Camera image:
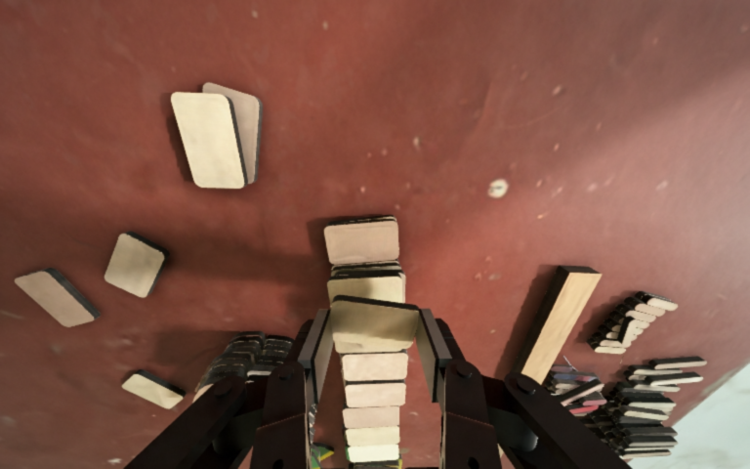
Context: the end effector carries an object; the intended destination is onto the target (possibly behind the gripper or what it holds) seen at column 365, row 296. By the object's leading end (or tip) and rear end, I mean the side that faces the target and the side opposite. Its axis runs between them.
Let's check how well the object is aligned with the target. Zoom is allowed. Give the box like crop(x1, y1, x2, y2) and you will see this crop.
crop(310, 210, 470, 370)
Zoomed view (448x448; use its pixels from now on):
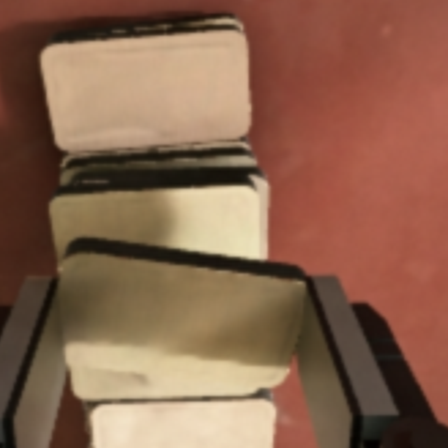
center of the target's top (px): x=157, y=242
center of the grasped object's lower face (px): x=179, y=306
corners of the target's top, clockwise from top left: x=45, y=195, x=259, y=183, x=260, y=284, x=62, y=295
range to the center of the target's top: 15.0 cm
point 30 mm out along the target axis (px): x=154, y=345
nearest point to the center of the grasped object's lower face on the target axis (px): x=155, y=312
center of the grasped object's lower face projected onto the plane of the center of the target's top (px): x=177, y=236
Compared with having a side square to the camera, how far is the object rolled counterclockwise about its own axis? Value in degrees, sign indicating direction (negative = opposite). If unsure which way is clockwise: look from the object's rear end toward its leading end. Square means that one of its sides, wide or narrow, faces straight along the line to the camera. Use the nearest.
-10
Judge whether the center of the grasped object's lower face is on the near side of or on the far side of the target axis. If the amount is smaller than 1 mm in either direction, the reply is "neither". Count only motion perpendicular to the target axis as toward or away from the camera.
near side
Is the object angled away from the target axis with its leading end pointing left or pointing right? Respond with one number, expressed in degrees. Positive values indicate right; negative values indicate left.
1
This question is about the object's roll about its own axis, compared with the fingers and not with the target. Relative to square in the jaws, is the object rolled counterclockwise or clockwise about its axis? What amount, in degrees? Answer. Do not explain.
clockwise, 10°
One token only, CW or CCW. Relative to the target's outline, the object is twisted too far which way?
CW
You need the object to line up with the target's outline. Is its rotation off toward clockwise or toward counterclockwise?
It's off toward clockwise.
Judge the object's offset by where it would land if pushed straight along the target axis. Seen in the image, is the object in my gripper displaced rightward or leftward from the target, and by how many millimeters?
Rightward, 5 mm
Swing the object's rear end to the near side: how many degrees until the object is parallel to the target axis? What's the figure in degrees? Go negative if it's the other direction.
0
